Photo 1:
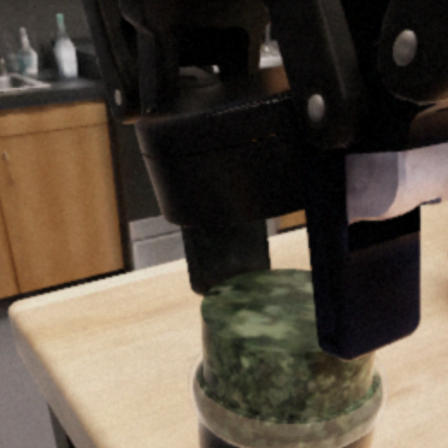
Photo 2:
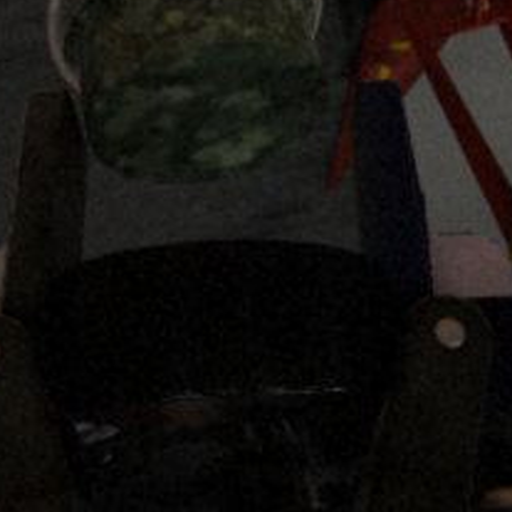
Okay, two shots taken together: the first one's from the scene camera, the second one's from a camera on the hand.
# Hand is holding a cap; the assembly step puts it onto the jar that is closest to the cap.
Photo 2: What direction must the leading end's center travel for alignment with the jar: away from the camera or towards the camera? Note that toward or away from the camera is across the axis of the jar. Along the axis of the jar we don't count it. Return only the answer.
Towards
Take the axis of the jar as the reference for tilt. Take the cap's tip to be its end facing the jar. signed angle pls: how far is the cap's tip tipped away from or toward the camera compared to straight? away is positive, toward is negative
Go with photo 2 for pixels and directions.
-10°
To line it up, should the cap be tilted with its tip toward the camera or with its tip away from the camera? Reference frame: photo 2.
Tilt it 10° with its tip away from the camera.
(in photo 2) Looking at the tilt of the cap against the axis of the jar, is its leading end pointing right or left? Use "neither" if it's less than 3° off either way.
Right
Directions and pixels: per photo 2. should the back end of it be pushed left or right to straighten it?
right
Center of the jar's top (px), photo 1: x=289, y=305
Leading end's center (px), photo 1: x=275, y=181
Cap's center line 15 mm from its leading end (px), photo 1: x=258, y=108
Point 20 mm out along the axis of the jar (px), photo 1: x=292, y=222
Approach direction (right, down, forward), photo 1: [0.02, 0.86, 0.52]
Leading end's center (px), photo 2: x=218, y=280
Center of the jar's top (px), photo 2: x=209, y=120
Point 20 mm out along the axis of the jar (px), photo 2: x=234, y=224
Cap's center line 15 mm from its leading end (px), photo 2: x=222, y=380
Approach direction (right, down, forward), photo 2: [-0.21, -0.84, 0.50]
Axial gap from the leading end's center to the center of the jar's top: 28.1 mm
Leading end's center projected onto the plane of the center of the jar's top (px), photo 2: x=186, y=130
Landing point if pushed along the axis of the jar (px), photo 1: x=272, y=300
